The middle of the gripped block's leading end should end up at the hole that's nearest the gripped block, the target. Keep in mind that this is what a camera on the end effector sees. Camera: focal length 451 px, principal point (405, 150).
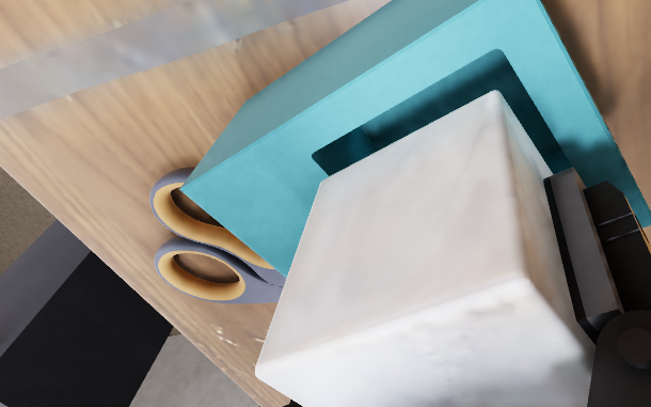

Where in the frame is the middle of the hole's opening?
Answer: (455, 183)

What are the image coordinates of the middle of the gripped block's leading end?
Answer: (456, 205)

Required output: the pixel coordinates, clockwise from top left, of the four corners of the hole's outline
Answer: (308, 155), (499, 45), (599, 211), (426, 276)

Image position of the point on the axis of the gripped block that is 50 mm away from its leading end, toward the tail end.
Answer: (458, 392)

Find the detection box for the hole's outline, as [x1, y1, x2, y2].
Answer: [308, 45, 599, 276]

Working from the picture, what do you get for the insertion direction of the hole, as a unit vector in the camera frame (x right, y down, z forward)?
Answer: [0.09, -0.58, 0.81]

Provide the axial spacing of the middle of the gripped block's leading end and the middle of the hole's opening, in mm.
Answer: 3 mm

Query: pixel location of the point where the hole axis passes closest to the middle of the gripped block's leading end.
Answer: (455, 191)

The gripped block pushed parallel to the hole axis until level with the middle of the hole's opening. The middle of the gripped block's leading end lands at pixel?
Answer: (456, 197)

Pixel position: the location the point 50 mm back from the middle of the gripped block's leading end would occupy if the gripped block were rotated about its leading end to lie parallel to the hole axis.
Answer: (457, 389)

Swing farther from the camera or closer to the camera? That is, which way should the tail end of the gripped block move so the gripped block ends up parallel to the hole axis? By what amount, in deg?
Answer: closer, 1°

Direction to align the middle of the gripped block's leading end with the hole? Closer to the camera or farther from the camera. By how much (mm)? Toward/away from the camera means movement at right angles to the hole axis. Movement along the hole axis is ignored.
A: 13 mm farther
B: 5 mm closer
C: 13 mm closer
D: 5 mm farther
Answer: B

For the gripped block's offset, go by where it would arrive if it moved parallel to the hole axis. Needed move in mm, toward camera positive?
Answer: 5 mm

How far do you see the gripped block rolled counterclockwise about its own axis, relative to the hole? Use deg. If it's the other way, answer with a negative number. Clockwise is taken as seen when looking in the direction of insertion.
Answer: 0
